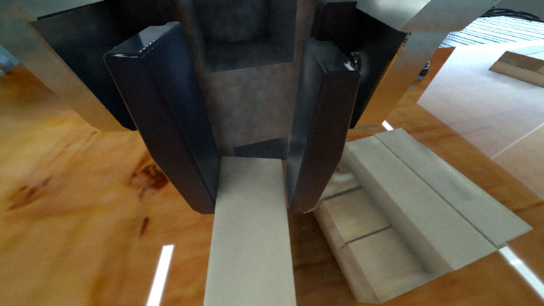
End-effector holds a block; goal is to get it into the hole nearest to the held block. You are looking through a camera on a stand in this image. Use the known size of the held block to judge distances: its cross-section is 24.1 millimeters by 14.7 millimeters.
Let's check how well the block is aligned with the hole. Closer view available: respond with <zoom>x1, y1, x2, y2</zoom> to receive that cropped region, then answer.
<zoom>110, 16, 400, 306</zoom>
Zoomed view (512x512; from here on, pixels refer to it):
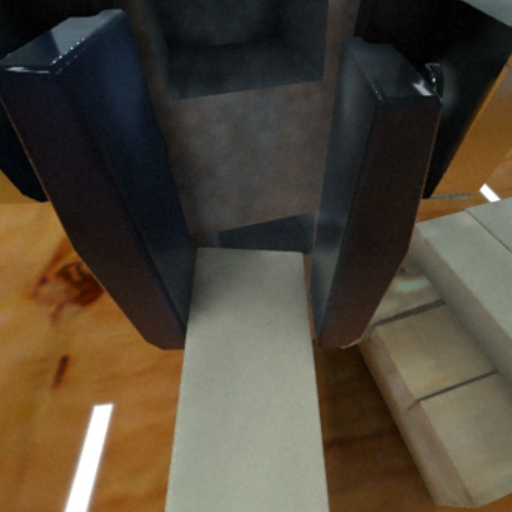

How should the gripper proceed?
Swing the block's rear end 13 deg right and 9 deg closer to the camera, pivoting on its leading end. Turn it 11 deg counterclockwise, as seen from its rear end. Move the block 5.7 mm right. Then slide it straight in.

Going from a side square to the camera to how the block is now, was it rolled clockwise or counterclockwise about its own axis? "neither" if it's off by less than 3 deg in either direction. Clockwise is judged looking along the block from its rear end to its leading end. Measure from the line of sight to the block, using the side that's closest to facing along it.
clockwise

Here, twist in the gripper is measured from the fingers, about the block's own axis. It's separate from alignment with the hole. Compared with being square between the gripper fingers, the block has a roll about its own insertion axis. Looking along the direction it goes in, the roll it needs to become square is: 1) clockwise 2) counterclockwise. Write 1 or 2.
2

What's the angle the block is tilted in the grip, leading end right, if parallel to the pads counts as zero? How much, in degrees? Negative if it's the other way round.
-1
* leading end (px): (249, 264)
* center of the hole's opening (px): (267, 244)
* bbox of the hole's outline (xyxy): [211, 211, 315, 274]
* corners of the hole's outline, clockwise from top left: (211, 233), (315, 211), (312, 252), (223, 274)
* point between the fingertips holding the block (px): (253, 312)
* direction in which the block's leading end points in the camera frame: [-0.06, -0.84, 0.53]
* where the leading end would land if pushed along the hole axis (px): (246, 251)
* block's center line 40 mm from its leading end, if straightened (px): (297, 456)
